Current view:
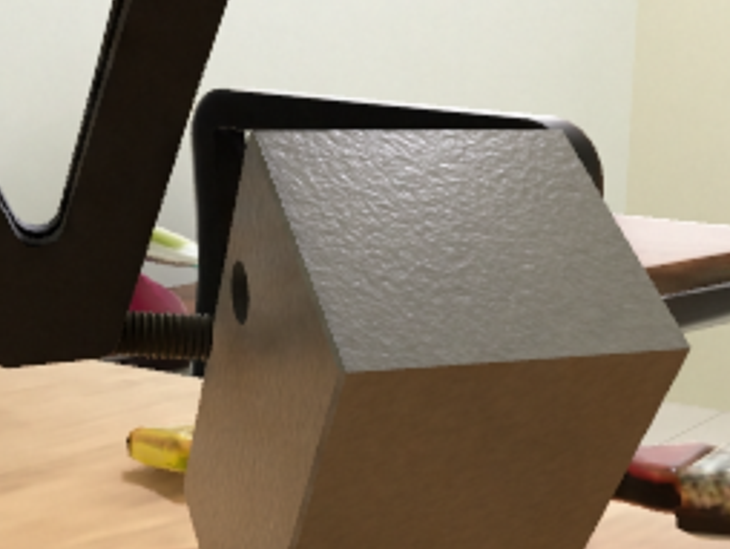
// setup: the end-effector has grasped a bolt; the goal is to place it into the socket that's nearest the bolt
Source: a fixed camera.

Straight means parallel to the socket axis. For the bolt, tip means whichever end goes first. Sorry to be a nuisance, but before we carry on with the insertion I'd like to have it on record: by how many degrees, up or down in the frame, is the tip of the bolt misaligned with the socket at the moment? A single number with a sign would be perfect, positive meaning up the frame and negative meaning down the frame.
-7°
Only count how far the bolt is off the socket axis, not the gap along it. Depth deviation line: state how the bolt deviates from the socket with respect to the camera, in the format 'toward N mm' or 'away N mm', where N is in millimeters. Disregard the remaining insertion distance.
away 6.1 mm
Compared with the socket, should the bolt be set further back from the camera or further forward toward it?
Further forward
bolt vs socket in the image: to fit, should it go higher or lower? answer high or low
high
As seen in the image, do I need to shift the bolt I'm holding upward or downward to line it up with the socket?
upward
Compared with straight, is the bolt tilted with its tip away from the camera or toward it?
It's tilted with its tip toward the camera.
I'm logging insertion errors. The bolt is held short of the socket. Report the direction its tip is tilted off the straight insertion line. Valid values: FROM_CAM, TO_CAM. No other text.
TO_CAM
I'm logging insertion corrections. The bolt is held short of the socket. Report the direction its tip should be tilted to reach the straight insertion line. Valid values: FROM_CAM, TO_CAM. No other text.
FROM_CAM
